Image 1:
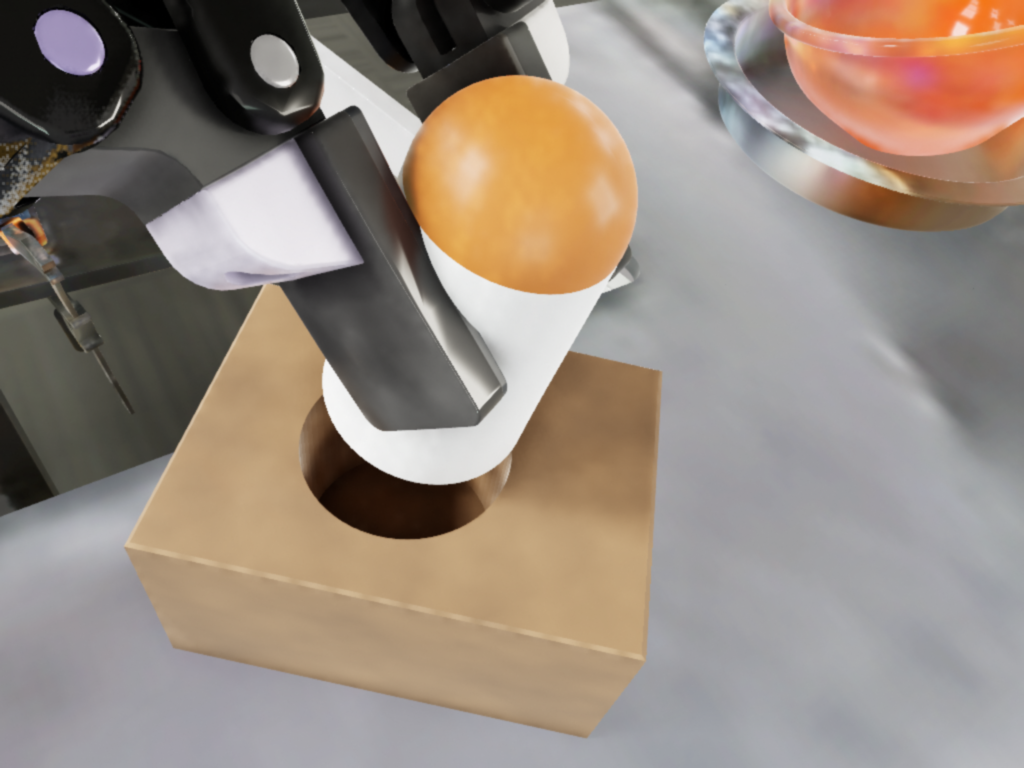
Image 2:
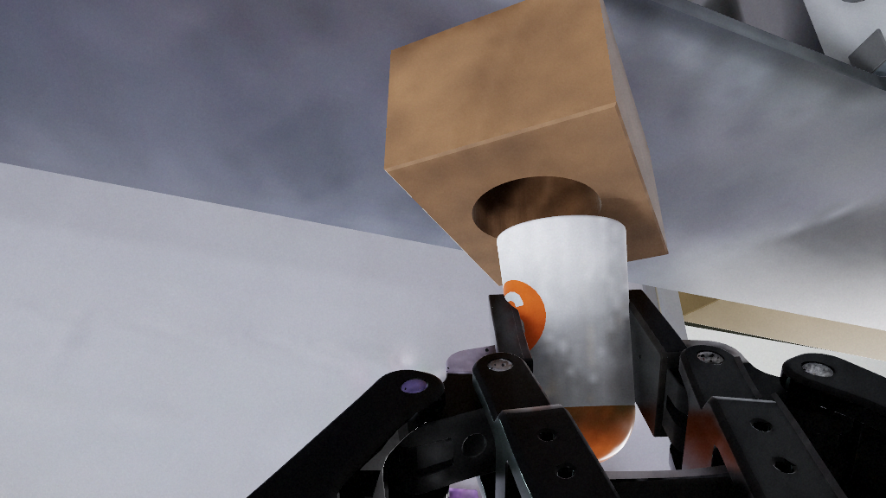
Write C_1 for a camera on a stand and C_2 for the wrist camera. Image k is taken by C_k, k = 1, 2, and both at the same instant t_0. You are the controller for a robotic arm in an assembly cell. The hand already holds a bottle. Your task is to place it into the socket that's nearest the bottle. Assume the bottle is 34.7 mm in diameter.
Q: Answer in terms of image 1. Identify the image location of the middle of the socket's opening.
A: [407, 444]
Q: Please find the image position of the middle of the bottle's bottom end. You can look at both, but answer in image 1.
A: [426, 392]
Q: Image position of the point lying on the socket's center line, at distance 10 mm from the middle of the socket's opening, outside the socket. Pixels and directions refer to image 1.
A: [410, 409]
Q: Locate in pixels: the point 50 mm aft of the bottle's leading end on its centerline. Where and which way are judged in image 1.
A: [529, 176]
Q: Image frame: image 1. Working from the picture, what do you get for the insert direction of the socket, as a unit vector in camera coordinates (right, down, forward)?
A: [-0.14, 0.62, 0.77]
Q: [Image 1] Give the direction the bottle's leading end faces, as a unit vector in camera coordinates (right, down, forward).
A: [-0.33, 0.52, 0.79]
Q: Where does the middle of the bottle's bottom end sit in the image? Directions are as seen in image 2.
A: [559, 234]
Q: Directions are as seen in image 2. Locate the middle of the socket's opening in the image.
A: [535, 212]
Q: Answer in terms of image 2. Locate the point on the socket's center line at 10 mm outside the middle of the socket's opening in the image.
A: [538, 243]
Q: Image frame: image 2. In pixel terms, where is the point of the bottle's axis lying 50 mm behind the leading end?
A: [576, 423]
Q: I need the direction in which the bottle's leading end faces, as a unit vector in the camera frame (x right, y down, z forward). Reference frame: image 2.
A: [-0.03, -0.96, 0.27]
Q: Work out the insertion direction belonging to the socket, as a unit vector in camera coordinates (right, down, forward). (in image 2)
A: [0.00, -0.89, 0.46]
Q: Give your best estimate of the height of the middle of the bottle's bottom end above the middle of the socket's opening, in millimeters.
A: 7.8 mm
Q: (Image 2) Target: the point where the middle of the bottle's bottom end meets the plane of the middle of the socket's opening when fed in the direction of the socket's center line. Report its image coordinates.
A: [557, 210]
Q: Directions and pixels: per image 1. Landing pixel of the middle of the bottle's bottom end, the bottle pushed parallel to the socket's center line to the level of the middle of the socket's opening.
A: [423, 419]
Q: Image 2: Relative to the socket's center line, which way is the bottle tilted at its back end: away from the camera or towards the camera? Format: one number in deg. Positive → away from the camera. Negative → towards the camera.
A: 12
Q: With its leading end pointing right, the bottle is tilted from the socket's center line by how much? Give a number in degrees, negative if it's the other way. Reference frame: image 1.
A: -11
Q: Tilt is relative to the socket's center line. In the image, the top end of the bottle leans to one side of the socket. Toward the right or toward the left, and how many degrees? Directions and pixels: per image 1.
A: Toward the right, 11°
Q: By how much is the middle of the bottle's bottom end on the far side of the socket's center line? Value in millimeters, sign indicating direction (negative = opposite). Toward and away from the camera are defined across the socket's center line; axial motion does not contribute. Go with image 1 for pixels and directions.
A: 5.6
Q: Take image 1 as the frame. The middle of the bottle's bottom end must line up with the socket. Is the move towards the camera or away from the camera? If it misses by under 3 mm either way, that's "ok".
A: Towards
